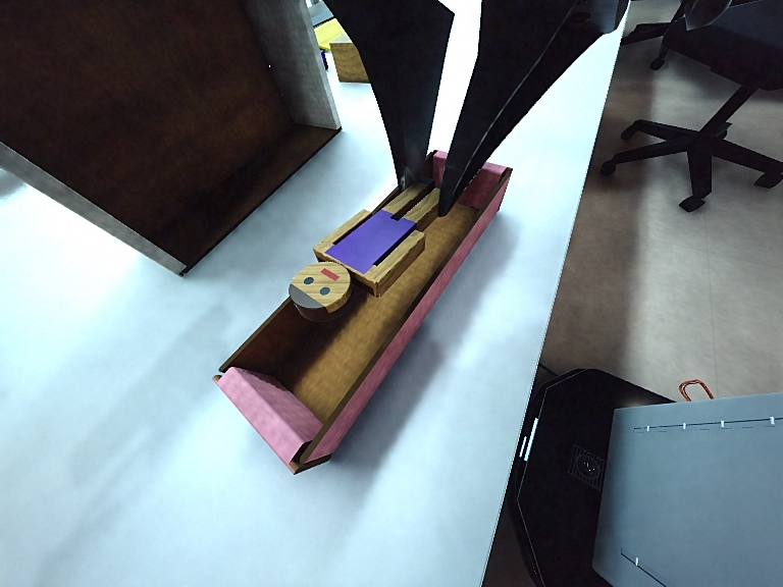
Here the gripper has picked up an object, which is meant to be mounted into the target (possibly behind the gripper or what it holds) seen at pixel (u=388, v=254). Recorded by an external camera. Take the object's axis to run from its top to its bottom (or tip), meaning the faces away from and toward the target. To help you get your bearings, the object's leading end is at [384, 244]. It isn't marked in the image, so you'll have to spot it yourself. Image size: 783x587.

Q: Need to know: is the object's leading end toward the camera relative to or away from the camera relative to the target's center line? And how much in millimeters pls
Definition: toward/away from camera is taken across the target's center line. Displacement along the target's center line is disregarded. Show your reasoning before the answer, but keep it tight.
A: Bottom at [384, 244], target at [388, 254]
Gap along the axis ≈ 10.2 mm
Pushed straight in, it lands at [387, 258]
Its miss has a component of 3.6 px toward the camera
Scale that way ≈ 1.55 px/mm
Offset = 3.6 / 1.55 = 2.3 mm
=> 2.3 mm toward

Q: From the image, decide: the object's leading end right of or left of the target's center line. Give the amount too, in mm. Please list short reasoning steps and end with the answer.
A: Bottom at [384, 244], target at [388, 254]
Gap along the axis ≈ 10.2 mm
Pushed straight in, it lands at [387, 258]
Its miss has a component of 1.6 px left
Scale that way ≈ 1.99 px/mm
Offset = 1.6 / 1.99 = 0.8 mm
=> 0.8 mm left

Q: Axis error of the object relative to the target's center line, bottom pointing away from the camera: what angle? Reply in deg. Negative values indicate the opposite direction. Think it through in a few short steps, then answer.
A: Bottom at [384, 244]
10 mm back along its center line: [383, 226]
If it were straight, that would be at [381, 228]
The difference has a component of 1.9 px away from the camera
At about 1.67 px/mm, that's 1.9 / 1.67 = 1.1 mm
Its top leans asin(1.1 / 10) = 6° that way, so its bottom points toward the camera
=> -6

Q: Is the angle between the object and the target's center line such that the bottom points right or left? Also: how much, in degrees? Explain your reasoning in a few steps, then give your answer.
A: Bottom at [384, 244]
10 mm back along its center line: [383, 226]
If it were straight, that would be at [381, 228]
The difference has a component of 2.4 px right
At about 2.35 px/mm, that's 2.4 / 2.35 = 1.0 mm
Its top leans asin(1.0 / 10) = 6° that way, so its bottom points left
=> 6° left

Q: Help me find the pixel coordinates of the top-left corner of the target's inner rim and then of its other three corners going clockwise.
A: [430, 155], [505, 174], [308, 447], [228, 363]

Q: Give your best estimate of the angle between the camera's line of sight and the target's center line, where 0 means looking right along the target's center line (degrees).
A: 40

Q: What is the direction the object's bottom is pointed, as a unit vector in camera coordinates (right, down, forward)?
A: [0.05, 0.61, 0.79]
